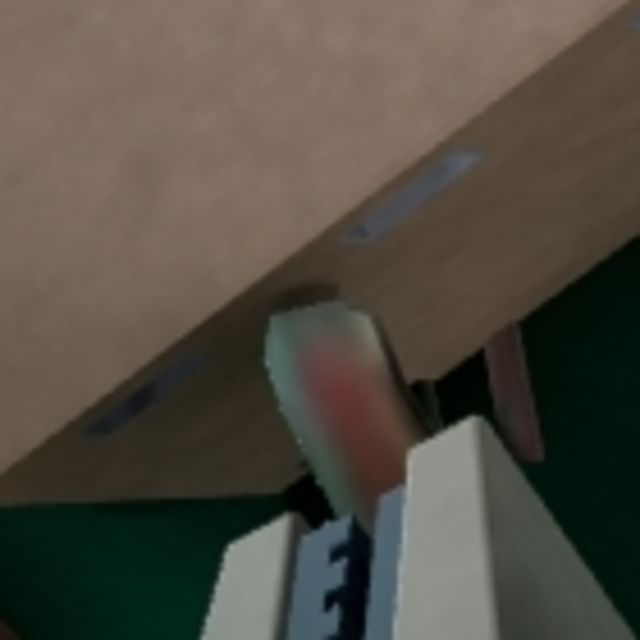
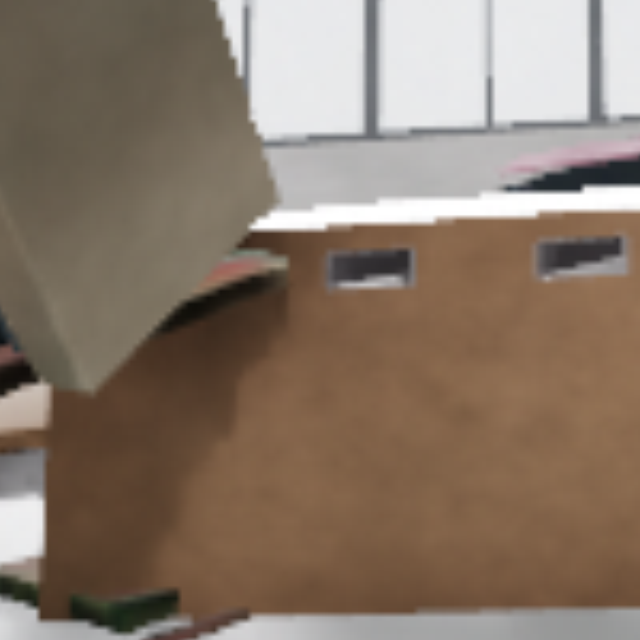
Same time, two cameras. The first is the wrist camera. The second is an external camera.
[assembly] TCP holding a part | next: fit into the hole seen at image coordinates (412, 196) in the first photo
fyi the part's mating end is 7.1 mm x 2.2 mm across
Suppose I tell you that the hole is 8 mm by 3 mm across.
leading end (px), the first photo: x=295, y=303
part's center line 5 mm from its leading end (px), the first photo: x=339, y=383
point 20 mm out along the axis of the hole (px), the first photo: x=588, y=521
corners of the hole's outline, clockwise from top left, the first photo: x=343, y=235, x=453, y=153, x=481, y=157, x=372, y=238
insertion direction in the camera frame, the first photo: [-0.46, -0.80, 0.38]
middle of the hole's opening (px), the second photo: x=370, y=269
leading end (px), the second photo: x=273, y=263
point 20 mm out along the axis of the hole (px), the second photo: x=221, y=298
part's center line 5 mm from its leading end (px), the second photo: x=234, y=277
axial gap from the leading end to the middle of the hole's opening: 1.3 mm
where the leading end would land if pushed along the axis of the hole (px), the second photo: x=282, y=261
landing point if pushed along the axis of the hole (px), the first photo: x=284, y=283

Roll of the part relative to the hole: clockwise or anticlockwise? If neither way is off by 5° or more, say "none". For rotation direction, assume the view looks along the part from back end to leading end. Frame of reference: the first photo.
clockwise

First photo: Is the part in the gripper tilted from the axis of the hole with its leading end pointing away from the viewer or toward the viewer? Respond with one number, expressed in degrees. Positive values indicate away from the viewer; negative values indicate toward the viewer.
-8

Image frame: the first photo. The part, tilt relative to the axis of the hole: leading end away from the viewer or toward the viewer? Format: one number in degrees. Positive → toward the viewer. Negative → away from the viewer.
8

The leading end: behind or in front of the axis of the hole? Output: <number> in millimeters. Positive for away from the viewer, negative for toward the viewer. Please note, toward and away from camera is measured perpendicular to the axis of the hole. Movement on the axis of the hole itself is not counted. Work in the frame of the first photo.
2.8

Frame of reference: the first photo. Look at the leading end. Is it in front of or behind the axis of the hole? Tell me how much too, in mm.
behind, 2.8 mm

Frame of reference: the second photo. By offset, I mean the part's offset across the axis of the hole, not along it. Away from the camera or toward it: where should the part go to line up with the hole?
Toward it

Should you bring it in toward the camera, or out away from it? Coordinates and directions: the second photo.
In toward the camera

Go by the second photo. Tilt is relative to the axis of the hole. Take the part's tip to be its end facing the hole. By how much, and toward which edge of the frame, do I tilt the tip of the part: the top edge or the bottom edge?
7° toward the bottom edge

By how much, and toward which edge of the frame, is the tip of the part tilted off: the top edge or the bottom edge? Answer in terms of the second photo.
7° toward the top edge
